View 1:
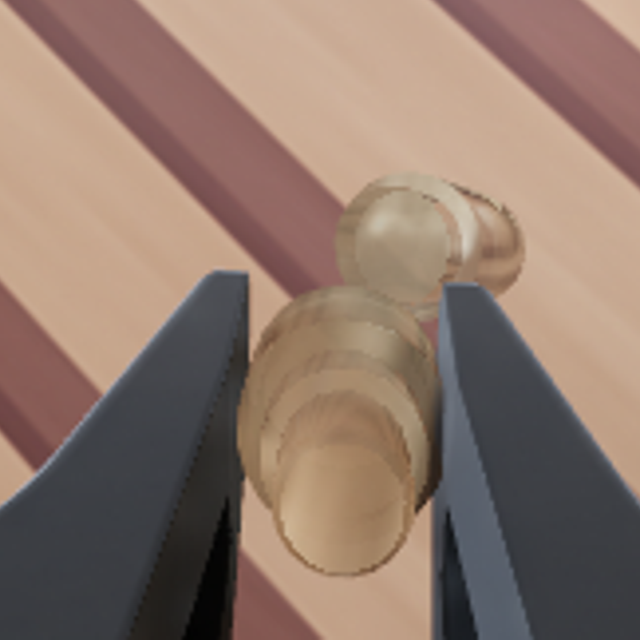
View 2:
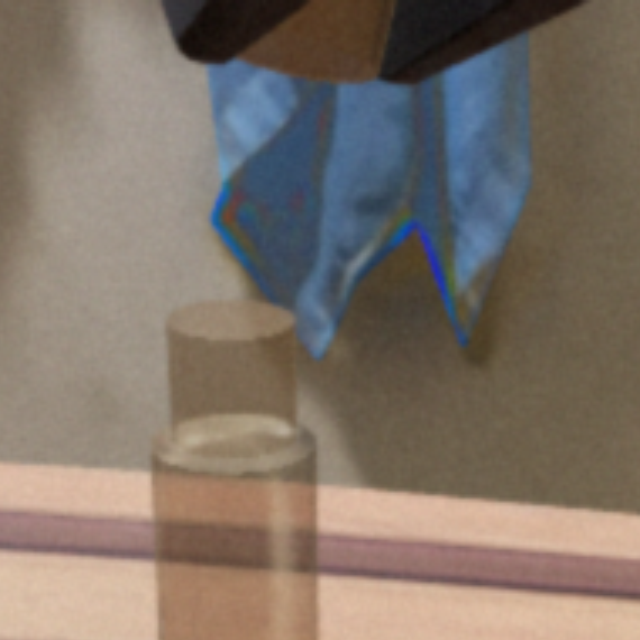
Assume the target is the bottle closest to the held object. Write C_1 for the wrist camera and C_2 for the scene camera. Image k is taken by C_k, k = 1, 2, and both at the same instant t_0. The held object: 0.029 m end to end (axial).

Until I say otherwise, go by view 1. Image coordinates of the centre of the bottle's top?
(391, 246)
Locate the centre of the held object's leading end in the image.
(344, 383)
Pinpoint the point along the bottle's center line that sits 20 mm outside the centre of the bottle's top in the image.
(349, 245)
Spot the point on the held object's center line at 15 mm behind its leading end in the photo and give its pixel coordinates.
(343, 438)
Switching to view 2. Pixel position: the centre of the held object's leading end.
(287, 51)
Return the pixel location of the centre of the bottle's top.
(230, 319)
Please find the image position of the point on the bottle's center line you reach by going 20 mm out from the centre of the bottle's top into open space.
(222, 74)
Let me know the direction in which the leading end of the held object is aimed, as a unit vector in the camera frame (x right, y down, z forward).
[-0.26, 0.86, 0.44]
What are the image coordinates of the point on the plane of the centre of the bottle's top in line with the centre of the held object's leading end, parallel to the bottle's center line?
(293, 351)
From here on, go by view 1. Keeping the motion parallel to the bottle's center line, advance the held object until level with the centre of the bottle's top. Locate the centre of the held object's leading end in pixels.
(395, 361)
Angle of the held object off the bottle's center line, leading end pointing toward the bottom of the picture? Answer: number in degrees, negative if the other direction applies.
-8
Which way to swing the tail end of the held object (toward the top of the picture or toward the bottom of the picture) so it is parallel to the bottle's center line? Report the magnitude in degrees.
8° up
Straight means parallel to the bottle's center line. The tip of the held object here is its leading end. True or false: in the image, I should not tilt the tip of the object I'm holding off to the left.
True
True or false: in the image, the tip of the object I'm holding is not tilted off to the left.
False
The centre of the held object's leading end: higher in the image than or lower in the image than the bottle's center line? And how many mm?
9.7 mm lower
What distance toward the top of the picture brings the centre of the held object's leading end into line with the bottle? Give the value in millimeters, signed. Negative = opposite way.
9.7
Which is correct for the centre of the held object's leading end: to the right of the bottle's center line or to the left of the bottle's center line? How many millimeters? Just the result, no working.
0.2 mm right
